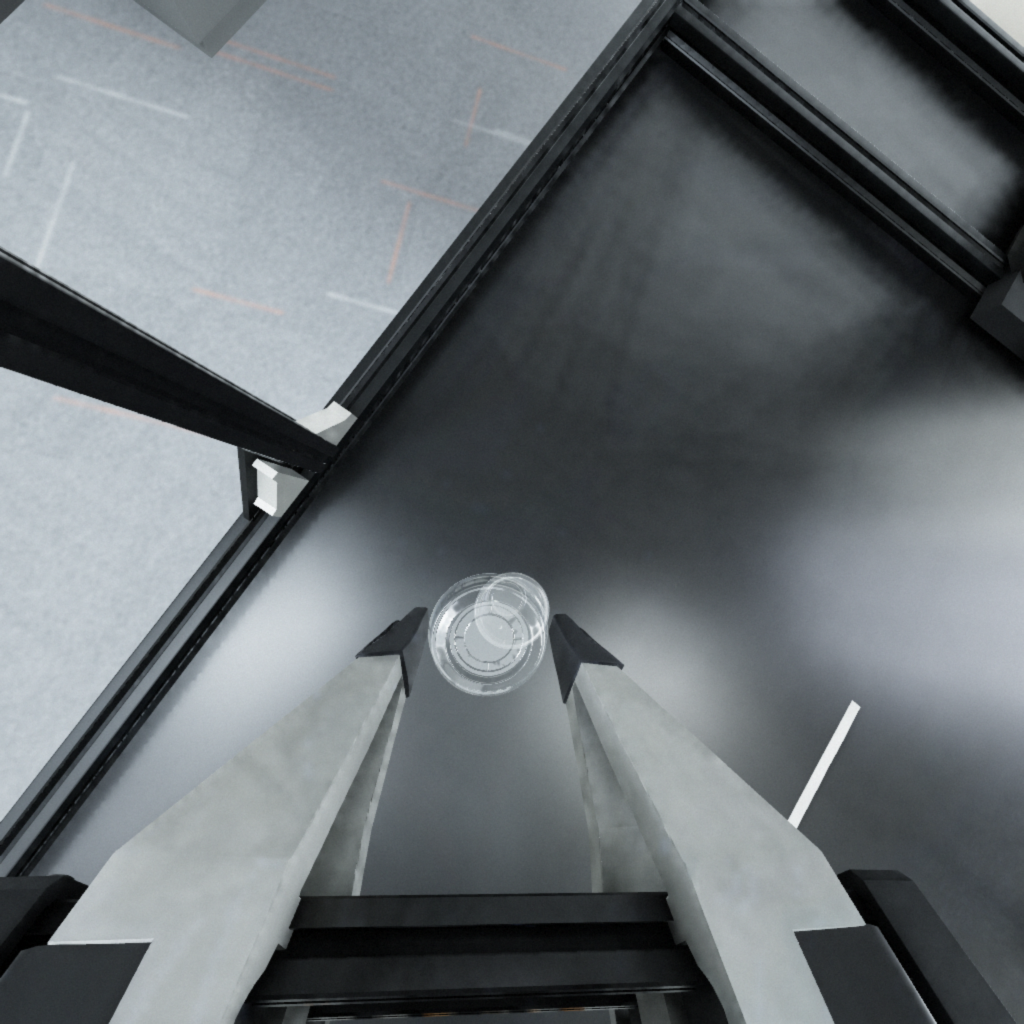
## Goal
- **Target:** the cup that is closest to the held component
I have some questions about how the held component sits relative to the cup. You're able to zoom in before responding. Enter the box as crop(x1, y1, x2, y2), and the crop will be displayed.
crop(380, 490, 620, 730)
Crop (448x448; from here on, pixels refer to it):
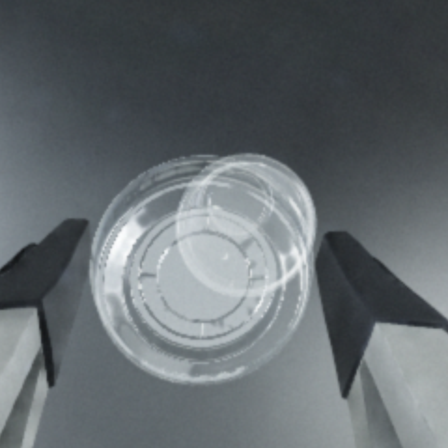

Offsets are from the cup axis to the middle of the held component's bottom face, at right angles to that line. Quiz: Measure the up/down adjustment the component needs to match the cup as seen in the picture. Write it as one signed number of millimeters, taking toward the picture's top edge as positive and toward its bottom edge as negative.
-6.3 mm

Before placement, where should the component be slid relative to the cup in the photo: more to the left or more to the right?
It should be slid more to the right.

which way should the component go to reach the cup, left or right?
right

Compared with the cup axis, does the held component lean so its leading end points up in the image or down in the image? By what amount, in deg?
7 deg up
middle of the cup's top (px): [246, 226]
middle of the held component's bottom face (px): [203, 266]
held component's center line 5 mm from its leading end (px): [203, 277]
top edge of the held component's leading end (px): [203, 154]
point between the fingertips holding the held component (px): [205, 258]
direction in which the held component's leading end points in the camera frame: [-0.07, -0.07, 0.99]
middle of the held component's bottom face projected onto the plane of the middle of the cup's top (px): [198, 206]
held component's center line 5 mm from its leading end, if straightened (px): [203, 274]
